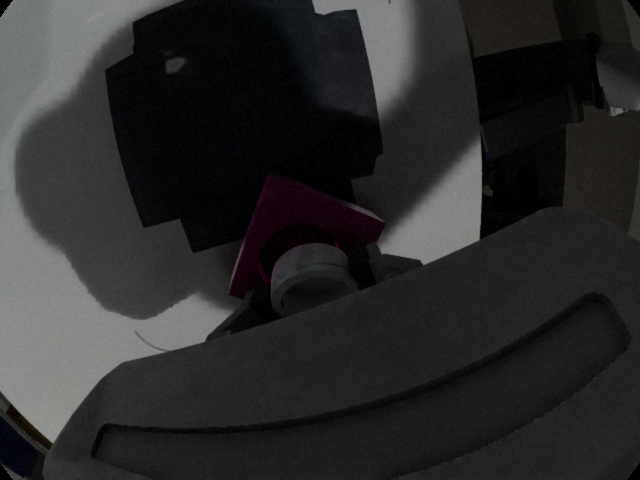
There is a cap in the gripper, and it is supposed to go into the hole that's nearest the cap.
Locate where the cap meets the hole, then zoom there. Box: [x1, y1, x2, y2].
[200, 180, 400, 380]
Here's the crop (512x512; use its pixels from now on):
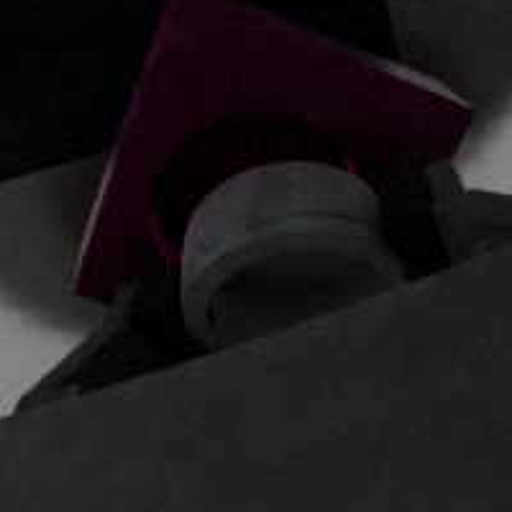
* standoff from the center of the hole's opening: 7.6 mm
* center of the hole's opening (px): (257, 213)
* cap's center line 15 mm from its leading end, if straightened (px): (298, 270)
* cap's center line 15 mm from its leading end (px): (295, 291)
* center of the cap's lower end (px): (285, 230)
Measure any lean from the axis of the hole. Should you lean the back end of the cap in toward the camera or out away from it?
toward
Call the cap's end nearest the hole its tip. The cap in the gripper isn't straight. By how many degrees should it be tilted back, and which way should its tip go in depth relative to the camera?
18°, tip away from the camera
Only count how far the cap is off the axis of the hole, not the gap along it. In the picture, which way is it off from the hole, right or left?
right
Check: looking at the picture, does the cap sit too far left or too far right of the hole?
Too far right
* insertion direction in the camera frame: [-0.19, -0.36, 0.91]
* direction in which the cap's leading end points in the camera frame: [-0.14, -0.65, 0.74]
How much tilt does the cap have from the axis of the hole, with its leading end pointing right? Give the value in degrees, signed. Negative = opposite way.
+6
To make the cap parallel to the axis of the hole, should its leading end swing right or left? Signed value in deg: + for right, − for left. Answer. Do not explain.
-6
